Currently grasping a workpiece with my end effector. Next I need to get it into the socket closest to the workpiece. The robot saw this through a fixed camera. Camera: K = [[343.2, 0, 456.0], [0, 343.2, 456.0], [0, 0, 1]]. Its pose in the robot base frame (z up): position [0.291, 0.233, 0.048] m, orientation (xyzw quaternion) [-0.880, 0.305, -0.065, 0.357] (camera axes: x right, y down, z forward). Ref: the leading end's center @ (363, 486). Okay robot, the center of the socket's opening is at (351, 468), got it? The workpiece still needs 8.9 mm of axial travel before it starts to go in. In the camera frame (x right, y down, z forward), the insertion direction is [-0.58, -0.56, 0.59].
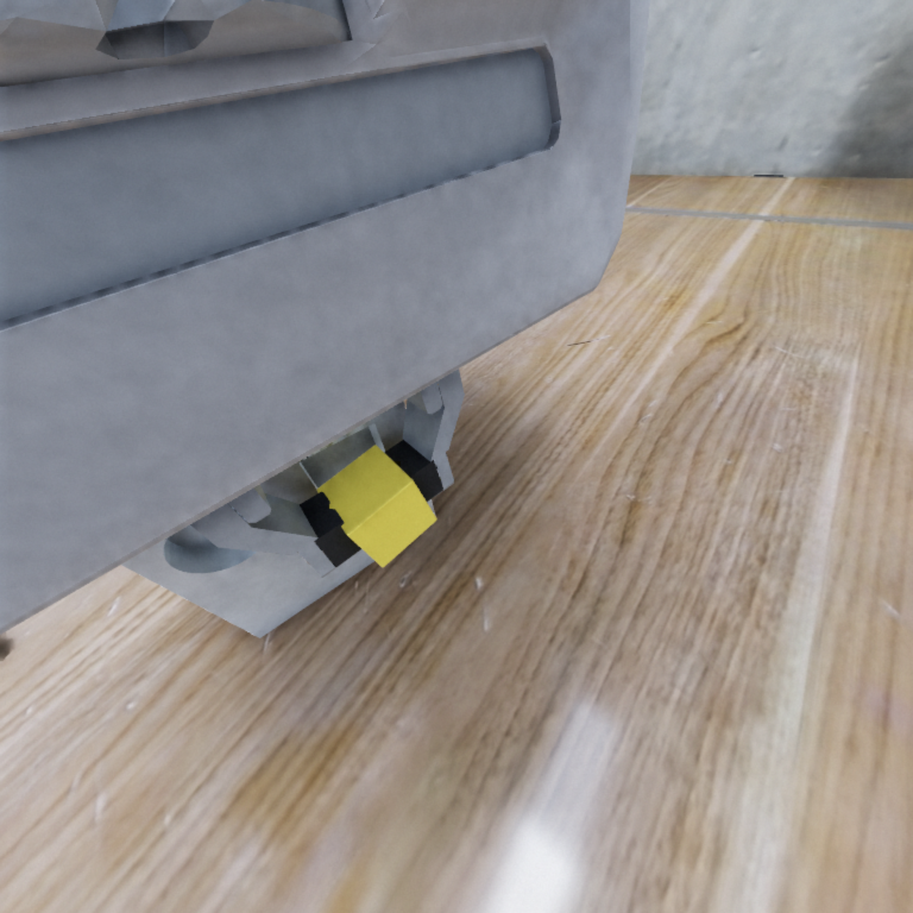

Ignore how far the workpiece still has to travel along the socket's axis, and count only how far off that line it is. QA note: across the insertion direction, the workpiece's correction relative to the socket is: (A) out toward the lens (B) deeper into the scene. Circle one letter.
A
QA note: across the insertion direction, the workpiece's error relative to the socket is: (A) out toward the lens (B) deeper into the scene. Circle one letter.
B
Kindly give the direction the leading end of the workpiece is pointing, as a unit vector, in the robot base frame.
[-0.06, 1.00, -0.08]
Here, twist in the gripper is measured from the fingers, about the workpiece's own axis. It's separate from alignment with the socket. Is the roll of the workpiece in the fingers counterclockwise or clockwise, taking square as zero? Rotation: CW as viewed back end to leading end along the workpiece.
counterclockwise
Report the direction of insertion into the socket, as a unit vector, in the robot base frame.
[0.00, 1.00, 0.00]
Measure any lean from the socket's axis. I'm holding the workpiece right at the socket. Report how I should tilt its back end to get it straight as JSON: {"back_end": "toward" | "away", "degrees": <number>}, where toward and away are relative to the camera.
{"back_end": "away", "degrees": 4.4}
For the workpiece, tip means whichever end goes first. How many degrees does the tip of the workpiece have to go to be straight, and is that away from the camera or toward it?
4.4°, toward the camera
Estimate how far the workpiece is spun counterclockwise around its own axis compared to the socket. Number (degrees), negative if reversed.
8.5
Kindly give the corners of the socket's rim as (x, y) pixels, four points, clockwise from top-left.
(298, 462), (374, 422), (393, 473), (330, 510)
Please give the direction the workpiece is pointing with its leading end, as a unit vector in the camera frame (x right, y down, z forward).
[-0.62, -0.47, 0.63]
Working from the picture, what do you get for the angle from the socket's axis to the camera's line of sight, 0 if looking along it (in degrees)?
44.4°
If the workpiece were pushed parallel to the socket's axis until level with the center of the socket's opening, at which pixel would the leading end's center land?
(353, 471)
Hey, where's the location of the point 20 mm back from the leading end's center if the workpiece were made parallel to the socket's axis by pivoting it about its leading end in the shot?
(388, 523)
